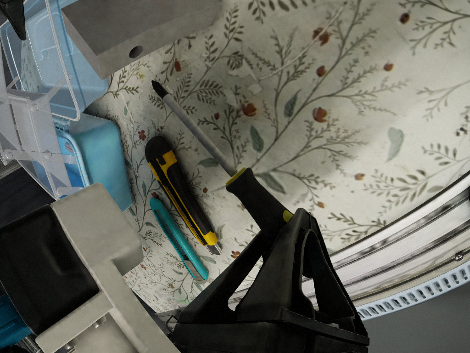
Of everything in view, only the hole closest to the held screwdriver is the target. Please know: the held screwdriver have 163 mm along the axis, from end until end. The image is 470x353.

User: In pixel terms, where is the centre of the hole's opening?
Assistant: (136, 52)
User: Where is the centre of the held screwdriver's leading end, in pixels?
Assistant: (152, 80)
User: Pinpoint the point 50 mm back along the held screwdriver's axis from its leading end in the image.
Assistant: (204, 139)
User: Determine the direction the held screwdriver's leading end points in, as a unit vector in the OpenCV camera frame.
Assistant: [-0.66, -0.75, -0.07]
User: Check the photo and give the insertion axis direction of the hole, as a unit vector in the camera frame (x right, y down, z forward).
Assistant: [-0.66, -0.75, -0.06]
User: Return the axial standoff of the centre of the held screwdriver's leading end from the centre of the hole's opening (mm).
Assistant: 23.6 mm
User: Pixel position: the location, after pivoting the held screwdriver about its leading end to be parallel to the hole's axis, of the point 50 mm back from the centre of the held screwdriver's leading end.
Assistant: (203, 139)
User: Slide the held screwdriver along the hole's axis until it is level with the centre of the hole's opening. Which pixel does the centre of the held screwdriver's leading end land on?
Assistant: (131, 57)
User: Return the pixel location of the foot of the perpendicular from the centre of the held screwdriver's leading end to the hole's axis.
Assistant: (156, 74)
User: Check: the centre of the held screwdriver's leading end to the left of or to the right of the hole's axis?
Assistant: left
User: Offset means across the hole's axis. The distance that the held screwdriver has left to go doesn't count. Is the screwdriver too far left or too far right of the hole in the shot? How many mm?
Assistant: Left, 4.4 mm
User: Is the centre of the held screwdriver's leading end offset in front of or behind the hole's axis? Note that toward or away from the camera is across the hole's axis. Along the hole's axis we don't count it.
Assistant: behind
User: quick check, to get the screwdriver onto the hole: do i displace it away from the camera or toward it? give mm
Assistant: toward the camera, 2.0 mm
